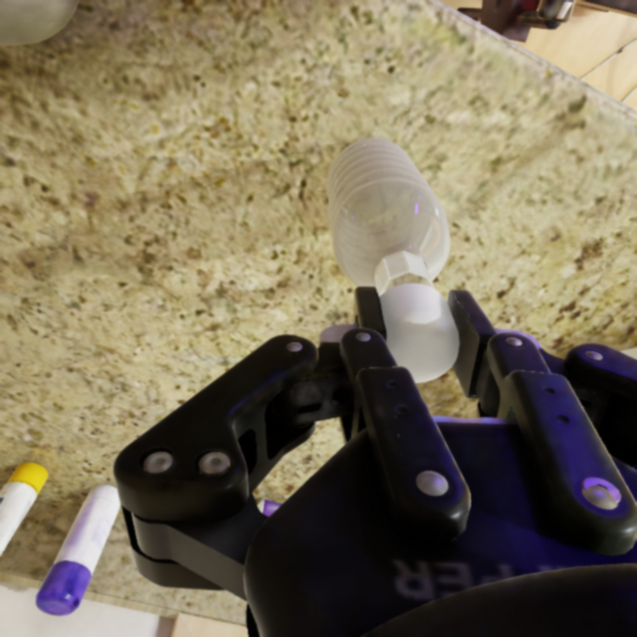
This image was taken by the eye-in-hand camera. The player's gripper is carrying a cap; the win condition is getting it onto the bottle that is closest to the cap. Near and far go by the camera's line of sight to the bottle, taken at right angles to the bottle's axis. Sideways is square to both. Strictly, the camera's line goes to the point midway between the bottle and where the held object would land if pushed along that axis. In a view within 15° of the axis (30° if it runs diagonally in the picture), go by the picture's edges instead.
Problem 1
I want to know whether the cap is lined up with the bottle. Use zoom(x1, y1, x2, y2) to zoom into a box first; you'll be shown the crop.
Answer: zoom(310, 230, 480, 400)
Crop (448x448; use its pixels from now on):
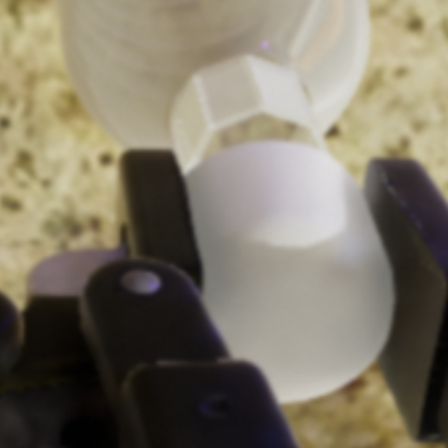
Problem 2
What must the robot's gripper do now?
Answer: Move the cap 2 mm to the right and 4 mm further from the camera. Then guide it straight on.
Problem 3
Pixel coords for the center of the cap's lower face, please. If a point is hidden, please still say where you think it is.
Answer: (262, 231)
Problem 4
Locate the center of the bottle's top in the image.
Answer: (258, 172)
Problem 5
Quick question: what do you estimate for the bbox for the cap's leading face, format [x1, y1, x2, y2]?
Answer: [157, 138, 367, 317]
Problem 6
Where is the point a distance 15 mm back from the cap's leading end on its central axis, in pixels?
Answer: (279, 293)
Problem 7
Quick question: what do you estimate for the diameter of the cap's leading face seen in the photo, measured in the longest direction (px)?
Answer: 212
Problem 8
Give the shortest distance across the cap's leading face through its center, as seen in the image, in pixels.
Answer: 176
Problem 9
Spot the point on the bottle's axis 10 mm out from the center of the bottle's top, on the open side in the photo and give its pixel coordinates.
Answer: (269, 205)
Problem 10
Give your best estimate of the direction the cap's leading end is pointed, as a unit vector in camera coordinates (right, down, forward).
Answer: [0.02, -0.52, 0.85]
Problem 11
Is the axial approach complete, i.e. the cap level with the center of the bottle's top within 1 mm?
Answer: no
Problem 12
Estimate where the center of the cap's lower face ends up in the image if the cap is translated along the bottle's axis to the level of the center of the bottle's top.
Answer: (238, 154)
